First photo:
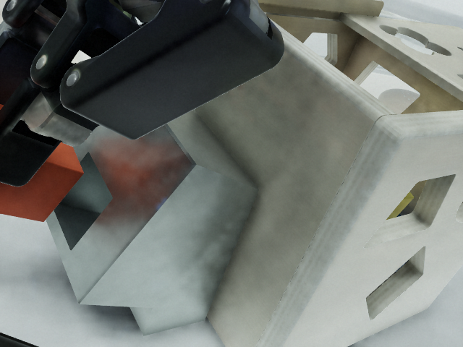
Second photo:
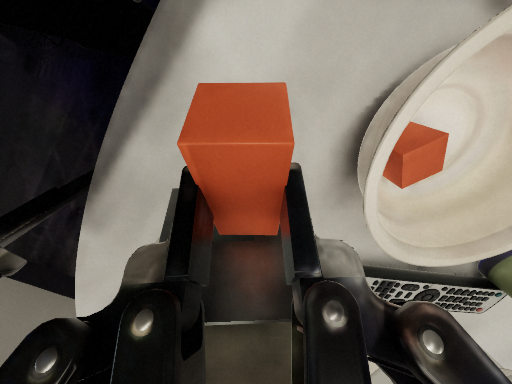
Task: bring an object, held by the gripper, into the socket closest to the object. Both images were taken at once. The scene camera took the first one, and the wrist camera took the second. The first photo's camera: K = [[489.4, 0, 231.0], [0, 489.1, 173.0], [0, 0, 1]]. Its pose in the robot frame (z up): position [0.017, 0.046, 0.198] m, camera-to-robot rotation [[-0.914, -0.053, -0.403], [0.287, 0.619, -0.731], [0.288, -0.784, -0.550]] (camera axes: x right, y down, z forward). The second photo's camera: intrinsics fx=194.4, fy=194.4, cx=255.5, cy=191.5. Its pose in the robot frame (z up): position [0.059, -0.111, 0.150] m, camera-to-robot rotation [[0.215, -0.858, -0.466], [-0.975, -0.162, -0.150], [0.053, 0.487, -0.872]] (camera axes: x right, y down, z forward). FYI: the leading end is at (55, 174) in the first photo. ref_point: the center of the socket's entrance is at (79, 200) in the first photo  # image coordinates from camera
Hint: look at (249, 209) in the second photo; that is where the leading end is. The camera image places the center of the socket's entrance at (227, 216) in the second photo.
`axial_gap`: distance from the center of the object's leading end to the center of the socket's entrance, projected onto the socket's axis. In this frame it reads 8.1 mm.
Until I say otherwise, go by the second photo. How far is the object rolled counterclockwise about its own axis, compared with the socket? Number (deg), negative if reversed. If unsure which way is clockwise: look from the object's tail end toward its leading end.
-3
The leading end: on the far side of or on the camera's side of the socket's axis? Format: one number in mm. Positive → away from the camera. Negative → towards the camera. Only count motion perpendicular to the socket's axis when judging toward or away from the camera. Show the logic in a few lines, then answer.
The second photo: leading end at (249, 209), socket at (227, 216)
The first photo: leading end at (55, 174), socket at (79, 200)
Let g be the gap along the axis, d the offset away from the second photo's camera, and s the offset to the right in the second photo
s ≈ 12.5 mm
In the second photo it looks -0.1 mm out along the axis: 0.48 g + 0.87 d - 0.1 s = -0.1
In the first photo it looks 12.4 mm out along the axis: 0.82 g + 0.23 d + 0.52 s = 12.4
Solving: g = 8.1 mm, d = -3.1 mm
Answer: -3.1
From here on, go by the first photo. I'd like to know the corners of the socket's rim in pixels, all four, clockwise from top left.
(88, 151), (113, 198), (70, 251), (50, 201)
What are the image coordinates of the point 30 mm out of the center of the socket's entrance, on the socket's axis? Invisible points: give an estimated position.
(12, 183)
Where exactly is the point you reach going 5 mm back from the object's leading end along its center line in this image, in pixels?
(44, 171)
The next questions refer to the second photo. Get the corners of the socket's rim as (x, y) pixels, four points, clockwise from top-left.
(204, 195), (253, 193), (254, 240), (197, 242)
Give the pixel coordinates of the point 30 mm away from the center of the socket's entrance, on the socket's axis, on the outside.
(218, 185)
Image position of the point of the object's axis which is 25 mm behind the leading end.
(246, 181)
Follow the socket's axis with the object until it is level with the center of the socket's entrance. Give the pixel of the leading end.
(249, 216)
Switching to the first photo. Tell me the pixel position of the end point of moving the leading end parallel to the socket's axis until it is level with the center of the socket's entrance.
(71, 179)
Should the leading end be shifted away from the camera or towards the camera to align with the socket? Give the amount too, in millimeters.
10.3 mm towards
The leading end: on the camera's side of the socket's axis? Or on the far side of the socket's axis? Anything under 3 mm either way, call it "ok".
far side
